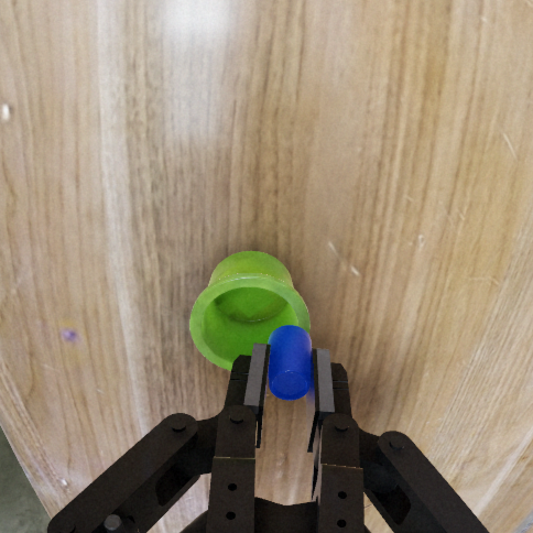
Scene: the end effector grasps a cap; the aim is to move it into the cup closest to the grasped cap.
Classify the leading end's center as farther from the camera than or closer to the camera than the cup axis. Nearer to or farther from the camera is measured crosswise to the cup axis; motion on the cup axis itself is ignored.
farther
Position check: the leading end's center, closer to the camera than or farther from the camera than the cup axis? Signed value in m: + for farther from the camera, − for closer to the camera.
+0.0051
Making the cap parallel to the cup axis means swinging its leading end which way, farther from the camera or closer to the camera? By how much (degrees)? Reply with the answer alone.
closer, 1 degree
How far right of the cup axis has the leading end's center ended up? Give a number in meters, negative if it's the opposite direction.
+0.0168
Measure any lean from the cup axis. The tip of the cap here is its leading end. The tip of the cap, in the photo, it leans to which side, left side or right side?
right
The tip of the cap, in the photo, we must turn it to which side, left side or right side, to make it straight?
left
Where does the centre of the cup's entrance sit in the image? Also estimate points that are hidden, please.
(249, 329)
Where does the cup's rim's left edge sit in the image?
(201, 331)
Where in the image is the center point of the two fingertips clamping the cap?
(289, 374)
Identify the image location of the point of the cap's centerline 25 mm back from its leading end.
(289, 381)
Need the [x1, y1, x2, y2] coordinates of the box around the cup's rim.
[201, 287, 298, 366]
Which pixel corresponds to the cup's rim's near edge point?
(247, 287)
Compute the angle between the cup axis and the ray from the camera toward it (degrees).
37 degrees
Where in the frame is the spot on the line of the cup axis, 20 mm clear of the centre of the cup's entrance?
(249, 359)
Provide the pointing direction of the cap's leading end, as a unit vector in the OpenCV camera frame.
[0.04, -0.66, 0.75]
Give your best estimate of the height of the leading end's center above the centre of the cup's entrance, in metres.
0.0034 m
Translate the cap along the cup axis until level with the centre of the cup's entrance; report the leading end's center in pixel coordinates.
(289, 337)
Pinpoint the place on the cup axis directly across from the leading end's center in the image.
(249, 334)
